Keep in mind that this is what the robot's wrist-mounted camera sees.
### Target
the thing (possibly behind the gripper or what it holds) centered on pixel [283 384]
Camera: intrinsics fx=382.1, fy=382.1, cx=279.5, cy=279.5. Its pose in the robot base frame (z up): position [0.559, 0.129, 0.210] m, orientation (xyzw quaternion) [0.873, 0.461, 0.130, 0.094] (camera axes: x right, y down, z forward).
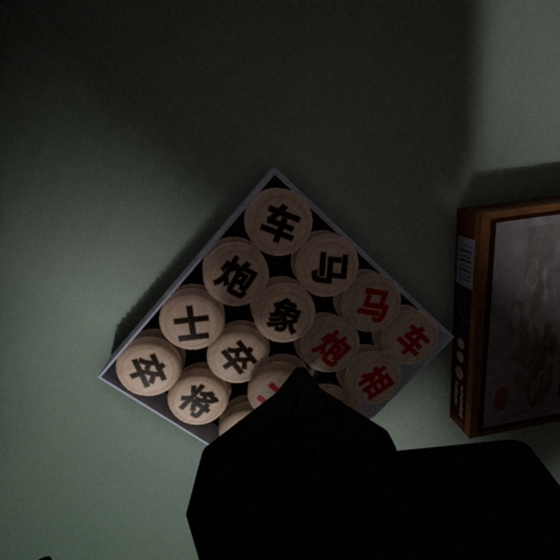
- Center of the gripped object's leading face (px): (277, 385)
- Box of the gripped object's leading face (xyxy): [249, 360, 306, 409]
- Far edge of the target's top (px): (288, 406)
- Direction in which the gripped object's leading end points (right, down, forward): [-0.05, -0.30, 0.95]
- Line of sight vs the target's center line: 33 degrees
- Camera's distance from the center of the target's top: 18.6 cm
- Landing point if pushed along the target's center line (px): (275, 375)
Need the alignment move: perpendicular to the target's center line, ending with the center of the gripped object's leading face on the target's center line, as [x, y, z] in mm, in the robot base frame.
[6.1, 0.3, 0.0]
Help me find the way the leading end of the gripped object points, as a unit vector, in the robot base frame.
[0.04, 0.08, -1.00]
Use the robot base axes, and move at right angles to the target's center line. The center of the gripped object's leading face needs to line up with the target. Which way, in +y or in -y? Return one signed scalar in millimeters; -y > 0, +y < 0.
-0.3
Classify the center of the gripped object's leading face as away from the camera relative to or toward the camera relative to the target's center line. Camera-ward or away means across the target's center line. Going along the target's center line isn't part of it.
Toward
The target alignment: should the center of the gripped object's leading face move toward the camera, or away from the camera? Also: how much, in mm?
Away, 5.6 mm
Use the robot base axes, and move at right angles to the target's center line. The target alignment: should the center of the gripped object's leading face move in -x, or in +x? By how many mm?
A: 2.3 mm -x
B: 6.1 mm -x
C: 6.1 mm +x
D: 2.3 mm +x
C
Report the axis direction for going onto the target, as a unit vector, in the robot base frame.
[0.00, 0.00, -1.00]
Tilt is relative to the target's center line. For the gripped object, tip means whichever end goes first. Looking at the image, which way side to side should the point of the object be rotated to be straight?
Left
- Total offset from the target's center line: 6.1 mm
